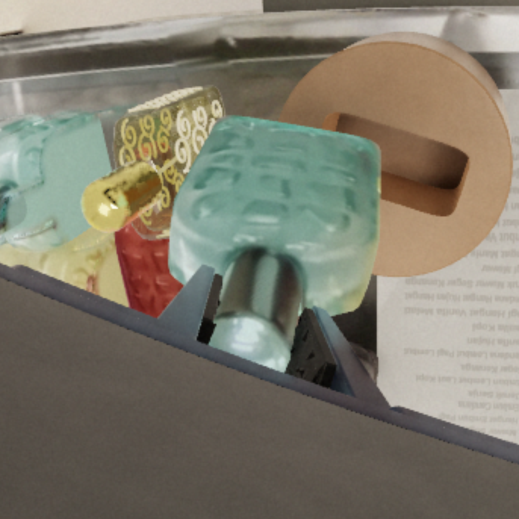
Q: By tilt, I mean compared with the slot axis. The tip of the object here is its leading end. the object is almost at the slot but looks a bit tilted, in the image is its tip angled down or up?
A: its tip is angled up.

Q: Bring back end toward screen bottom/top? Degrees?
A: Toward screen top, 10°

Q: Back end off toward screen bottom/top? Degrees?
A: Toward screen bottom, 10°

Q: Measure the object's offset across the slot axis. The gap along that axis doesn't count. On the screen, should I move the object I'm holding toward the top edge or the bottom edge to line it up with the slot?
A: bottom

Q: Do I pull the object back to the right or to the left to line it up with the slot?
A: right

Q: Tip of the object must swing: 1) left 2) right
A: 2

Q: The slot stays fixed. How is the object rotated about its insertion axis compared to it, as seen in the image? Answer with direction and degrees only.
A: counterclockwise 4 degrees

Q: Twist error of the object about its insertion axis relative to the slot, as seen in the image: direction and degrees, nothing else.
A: counterclockwise 4°

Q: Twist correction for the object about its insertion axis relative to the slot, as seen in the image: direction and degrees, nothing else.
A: clockwise 4°
